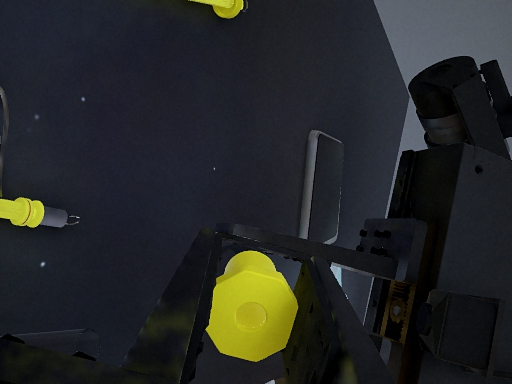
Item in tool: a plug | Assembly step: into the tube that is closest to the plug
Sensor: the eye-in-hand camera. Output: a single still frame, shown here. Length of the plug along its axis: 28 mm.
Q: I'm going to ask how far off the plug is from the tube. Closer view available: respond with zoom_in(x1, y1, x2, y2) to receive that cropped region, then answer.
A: zoom_in(160, 220, 300, 360)
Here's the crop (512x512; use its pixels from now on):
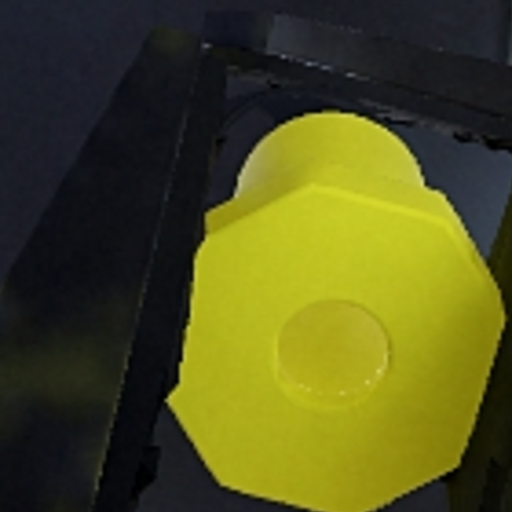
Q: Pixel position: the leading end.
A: (330, 201)
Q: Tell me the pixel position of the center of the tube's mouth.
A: (303, 191)
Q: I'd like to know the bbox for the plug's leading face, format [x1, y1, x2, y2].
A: [236, 110, 425, 289]
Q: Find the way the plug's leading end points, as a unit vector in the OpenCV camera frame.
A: [-0.02, -0.20, 0.98]
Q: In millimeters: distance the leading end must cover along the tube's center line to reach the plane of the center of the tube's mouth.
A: Hard to tell from nearly end-on: probably 1 to 17 mm. A look from the side would settle it.
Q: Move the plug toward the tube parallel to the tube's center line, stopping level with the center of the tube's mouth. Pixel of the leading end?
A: (323, 197)
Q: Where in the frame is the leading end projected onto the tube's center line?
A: (309, 194)
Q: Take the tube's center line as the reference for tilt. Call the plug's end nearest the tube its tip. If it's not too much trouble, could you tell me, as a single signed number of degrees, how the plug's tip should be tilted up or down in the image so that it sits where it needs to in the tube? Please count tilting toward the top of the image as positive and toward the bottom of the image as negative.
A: -19°
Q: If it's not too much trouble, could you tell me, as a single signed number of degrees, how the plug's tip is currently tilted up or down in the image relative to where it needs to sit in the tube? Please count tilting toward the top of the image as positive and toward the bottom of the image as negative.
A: +19°
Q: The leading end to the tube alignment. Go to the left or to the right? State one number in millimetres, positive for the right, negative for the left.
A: -2
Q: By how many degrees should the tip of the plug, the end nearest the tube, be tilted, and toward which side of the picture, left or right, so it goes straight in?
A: 5° to the left
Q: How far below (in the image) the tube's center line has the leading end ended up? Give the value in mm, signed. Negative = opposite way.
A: 1
